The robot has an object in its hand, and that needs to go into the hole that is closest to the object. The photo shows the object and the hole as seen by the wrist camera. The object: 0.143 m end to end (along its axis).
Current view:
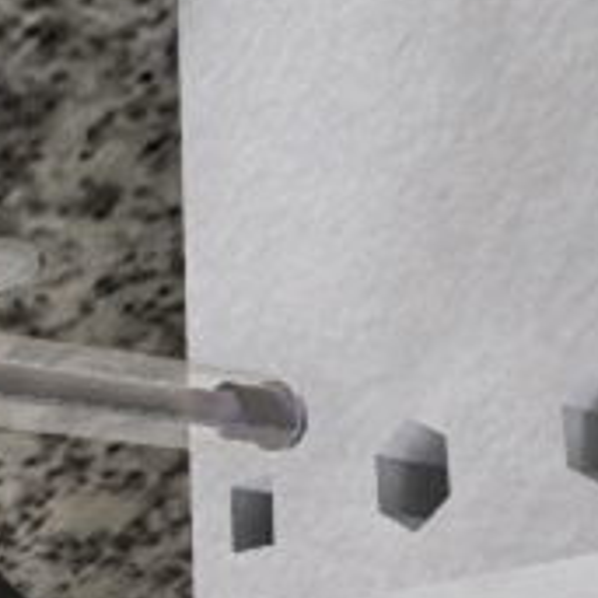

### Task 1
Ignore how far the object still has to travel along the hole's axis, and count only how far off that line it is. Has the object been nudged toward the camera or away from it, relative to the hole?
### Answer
Away from it
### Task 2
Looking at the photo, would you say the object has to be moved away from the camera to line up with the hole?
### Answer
No
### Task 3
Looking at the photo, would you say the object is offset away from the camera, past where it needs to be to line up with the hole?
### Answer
Yes
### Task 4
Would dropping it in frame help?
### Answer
Yes
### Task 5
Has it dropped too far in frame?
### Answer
No
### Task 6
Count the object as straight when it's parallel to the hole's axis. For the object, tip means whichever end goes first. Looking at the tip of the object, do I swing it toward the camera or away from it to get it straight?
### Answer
Toward
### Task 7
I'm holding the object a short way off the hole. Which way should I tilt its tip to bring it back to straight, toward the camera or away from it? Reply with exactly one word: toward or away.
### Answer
toward
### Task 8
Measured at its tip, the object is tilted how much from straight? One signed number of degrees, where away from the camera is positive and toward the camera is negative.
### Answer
+10°
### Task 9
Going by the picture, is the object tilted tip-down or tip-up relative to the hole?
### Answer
tip-up
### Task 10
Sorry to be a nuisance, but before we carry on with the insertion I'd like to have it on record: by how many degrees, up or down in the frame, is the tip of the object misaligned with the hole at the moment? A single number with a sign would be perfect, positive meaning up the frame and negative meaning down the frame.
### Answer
+2°
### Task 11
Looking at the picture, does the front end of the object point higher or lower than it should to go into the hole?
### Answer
higher
